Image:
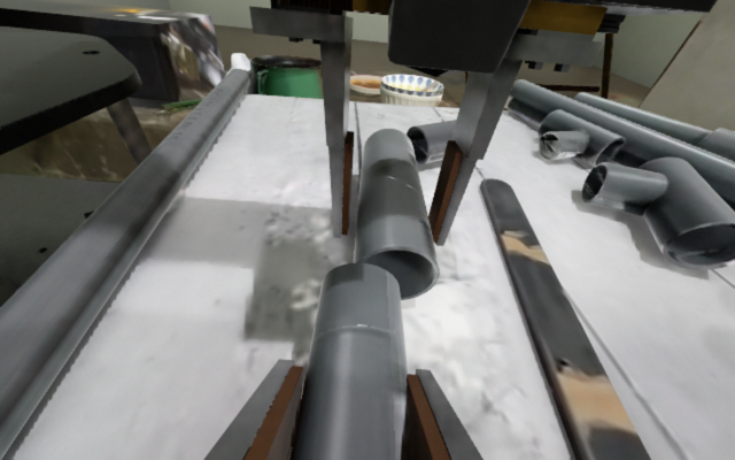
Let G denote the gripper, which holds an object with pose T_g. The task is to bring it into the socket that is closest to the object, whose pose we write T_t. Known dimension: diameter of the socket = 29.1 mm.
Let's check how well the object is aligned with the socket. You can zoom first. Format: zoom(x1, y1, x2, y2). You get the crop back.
zoom(120, 90, 490, 460)
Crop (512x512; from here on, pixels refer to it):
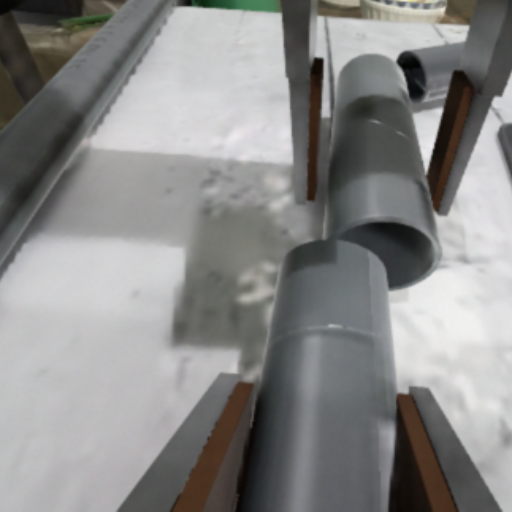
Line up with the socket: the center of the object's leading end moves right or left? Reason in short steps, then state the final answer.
Leading end at (332, 276), socket at (380, 256)
Gap along the axis ≈ 9.9 mm
Pushed straight in, it lands at (334, 245)
Its miss has a component of 46.4 px left
Scale that way ≈ 3.67 px/mm
Offset = 46.4 / 3.67 = 12.6 mm
So: right
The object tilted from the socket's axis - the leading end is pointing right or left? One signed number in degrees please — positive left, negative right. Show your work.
Leading end at (332, 276)
30 mm back along its center line: (323, 404)
If it were straight, that would be at (325, 408)
The difference has a component of 1.3 px left
At about 5.23 px/mm, that's 1.3 / 5.23 = 0.2 mm
Its back end leans asin(0.2 / 30) = 0° that way
So: 0
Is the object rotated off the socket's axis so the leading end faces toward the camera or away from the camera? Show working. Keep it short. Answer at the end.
Leading end at (332, 276)
30 mm back along its center line: (323, 404)
If it were straight, that would be at (325, 408)
The difference has a component of 3.4 px toward the camera
At about 1.86 px/mm, that's 3.4 / 1.86 = 1.8 mm
Its back end leans asin(1.8 / 30) = 3° that way, so its leading end points away from the camera
So: away
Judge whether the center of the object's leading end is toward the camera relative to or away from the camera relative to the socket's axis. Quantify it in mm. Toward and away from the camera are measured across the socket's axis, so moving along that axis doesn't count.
toward, 4.8 mm
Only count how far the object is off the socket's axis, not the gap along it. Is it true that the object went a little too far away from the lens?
No
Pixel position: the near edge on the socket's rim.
(383, 220)
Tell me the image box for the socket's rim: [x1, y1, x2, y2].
[328, 220, 435, 286]
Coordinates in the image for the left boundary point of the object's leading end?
(279, 275)
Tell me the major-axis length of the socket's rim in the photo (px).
107 px
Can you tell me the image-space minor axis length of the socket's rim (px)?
66 px
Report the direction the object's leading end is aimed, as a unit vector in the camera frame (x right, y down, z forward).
[0.04, -0.64, 0.77]
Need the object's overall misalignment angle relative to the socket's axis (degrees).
4°
